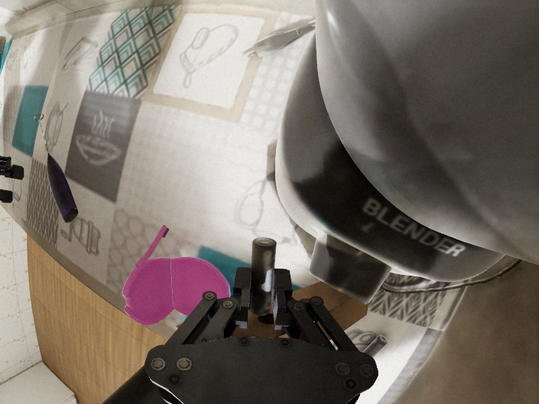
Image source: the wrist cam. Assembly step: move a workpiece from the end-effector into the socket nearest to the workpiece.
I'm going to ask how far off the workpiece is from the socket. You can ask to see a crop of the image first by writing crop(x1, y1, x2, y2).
crop(220, 230, 330, 340)
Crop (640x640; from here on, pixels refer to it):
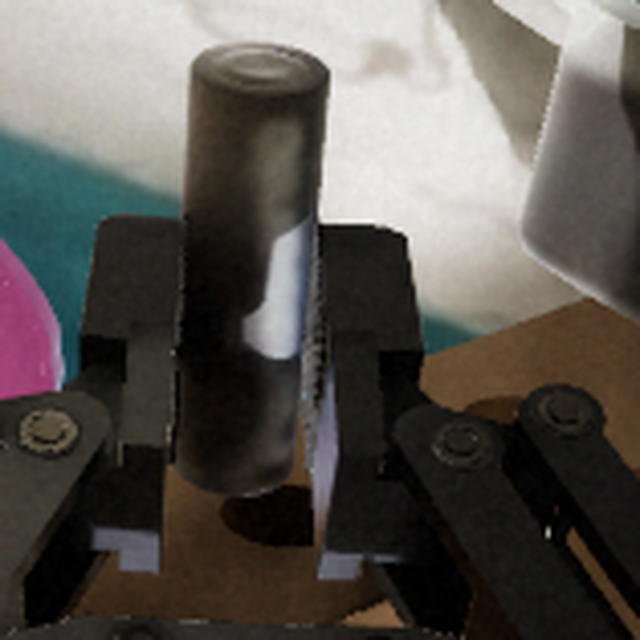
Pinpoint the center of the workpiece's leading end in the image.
[231, 469]
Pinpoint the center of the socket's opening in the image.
[285, 514]
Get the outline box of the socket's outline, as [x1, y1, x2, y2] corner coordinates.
[219, 483, 350, 547]
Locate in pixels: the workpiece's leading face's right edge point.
[292, 474]
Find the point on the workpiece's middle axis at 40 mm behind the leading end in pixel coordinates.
[255, 141]
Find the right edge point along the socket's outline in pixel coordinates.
[350, 518]
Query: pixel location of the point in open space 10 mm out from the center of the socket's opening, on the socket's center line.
[290, 436]
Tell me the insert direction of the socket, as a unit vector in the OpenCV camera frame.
[-0.06, 0.99, 0.08]
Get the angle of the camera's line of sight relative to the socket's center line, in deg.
60°
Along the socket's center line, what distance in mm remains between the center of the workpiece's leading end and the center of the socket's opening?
6.6 mm
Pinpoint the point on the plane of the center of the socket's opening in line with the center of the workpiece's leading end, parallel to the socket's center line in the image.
[228, 521]
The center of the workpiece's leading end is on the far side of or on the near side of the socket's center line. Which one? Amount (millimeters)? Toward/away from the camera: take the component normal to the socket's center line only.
Near side, 2.3 mm
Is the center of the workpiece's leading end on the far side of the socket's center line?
No
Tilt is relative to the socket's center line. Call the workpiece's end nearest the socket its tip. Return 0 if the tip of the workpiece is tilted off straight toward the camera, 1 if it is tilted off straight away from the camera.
1
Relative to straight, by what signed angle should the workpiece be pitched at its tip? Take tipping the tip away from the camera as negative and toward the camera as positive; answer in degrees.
+9°
